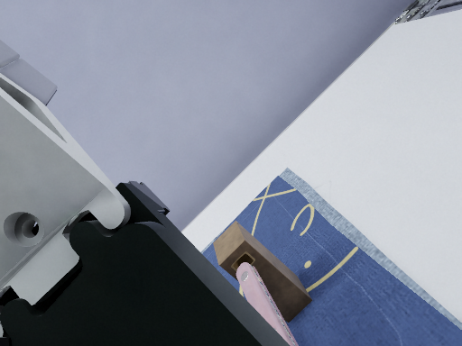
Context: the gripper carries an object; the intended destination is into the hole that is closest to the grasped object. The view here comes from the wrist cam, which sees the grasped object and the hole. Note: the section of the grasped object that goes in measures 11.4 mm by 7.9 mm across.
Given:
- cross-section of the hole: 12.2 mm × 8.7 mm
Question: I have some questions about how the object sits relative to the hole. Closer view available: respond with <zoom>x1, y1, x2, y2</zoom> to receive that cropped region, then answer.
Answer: <zoom>190, 220, 290, 320</zoom>
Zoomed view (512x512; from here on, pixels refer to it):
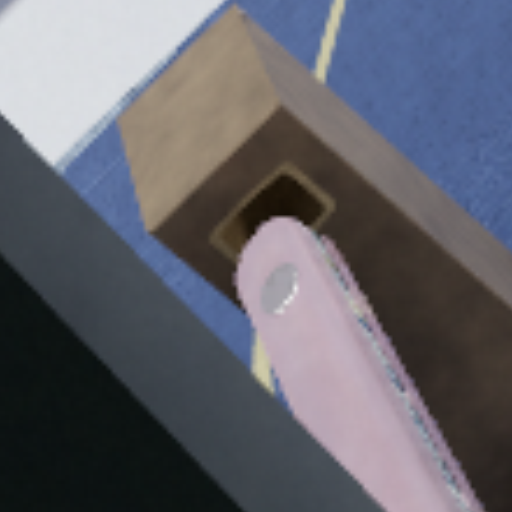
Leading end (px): (274, 245)
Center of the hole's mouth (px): (272, 222)
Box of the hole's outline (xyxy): [215, 168, 329, 274]
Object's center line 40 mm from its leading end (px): (387, 465)
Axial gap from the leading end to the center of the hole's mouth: 7.8 mm
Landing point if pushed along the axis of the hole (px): (262, 214)
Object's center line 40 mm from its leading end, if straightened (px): (350, 439)
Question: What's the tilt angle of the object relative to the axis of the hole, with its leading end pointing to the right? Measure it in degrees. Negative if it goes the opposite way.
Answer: -4
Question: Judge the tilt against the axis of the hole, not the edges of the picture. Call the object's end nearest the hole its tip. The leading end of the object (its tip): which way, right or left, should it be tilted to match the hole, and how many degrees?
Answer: Right, 4°
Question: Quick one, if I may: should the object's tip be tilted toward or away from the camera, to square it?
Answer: Away
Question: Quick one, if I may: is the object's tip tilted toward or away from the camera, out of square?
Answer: Toward
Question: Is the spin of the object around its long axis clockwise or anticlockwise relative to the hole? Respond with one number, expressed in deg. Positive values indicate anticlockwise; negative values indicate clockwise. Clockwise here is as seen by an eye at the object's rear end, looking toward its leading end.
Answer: 8
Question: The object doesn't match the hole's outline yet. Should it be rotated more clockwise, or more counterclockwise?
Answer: It should be rotated more clockwise.
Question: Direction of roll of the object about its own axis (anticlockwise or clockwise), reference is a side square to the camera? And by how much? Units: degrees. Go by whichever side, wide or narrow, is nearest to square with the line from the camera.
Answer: Anticlockwise, 28°
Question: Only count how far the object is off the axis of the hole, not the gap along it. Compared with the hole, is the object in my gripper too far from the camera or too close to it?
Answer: It's too close to the camera.
